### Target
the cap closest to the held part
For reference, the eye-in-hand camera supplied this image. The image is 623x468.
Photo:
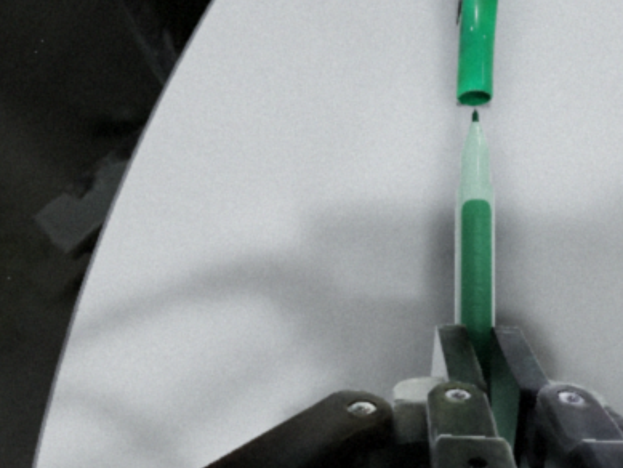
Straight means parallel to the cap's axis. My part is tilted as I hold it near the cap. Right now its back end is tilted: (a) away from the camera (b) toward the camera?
b
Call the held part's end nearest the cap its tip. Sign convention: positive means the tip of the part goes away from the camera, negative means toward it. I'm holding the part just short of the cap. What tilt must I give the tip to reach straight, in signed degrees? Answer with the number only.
-8
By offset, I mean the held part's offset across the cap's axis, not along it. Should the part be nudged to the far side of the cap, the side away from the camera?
Yes
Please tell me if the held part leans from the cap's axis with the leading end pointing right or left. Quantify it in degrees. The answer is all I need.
1 degree left
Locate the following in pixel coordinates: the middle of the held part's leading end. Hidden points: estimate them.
(475,108)
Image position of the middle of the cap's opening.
(474,98)
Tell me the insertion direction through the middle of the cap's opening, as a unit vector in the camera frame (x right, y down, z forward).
[0.02, -1.00, 0.07]
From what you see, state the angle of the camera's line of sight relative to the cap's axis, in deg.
65
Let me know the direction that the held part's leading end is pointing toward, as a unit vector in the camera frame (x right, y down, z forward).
[0.04, -0.98, 0.21]
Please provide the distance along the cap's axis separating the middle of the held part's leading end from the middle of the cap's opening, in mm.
3.8
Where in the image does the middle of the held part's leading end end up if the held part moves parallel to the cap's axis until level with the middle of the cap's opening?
(475,95)
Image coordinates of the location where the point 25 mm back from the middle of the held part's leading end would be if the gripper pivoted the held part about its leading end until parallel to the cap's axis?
(474,195)
